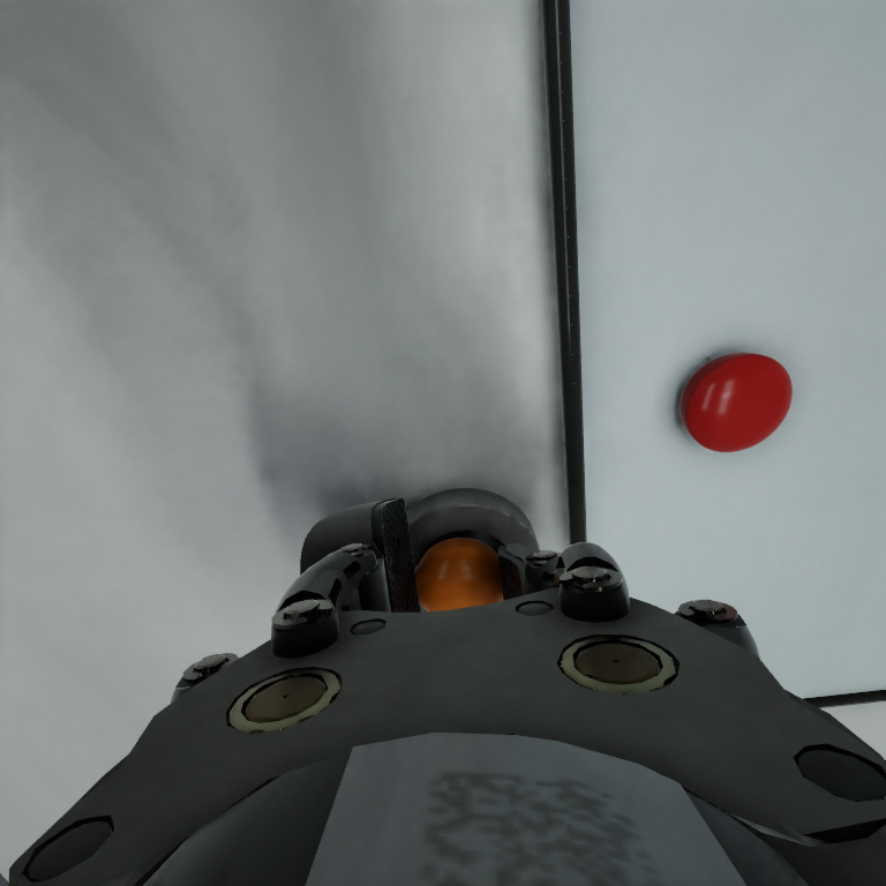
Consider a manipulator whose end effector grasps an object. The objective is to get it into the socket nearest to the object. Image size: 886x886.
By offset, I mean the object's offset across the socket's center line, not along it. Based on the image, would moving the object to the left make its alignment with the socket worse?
Yes
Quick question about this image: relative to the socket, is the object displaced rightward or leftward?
It's displaced leftward.
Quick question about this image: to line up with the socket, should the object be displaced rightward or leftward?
It should be displaced rightward.
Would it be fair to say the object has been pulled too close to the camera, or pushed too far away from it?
pulled
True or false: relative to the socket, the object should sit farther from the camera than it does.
True
